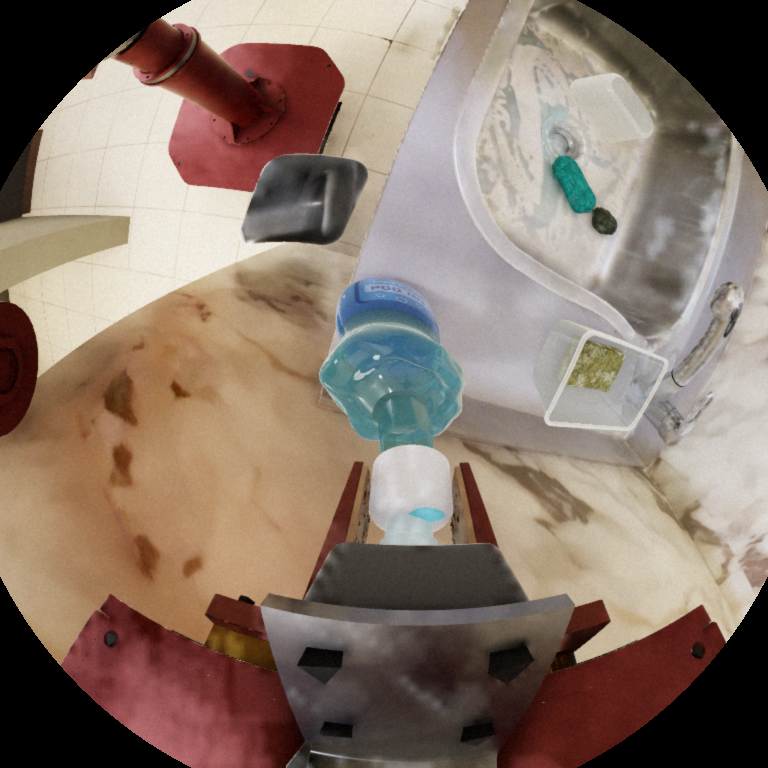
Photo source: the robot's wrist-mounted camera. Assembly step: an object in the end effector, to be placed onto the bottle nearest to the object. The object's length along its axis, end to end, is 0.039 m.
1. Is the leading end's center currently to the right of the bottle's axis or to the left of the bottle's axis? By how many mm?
0.1 mm right

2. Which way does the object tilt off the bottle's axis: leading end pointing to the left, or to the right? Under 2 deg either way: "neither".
right

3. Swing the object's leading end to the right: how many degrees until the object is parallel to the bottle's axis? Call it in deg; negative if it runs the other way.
-7.5

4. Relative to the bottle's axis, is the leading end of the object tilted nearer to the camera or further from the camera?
nearer
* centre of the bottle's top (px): [406, 445]
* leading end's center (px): [411, 470]
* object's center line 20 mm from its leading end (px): [410, 513]
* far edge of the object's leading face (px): [414, 491]
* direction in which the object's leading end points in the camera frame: [0.06, -0.59, 0.81]
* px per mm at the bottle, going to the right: 2.3
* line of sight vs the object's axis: 52.6 deg
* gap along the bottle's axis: 15.1 mm
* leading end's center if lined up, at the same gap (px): [411, 471]
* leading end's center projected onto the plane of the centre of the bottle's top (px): [406, 444]
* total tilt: 8.1 deg
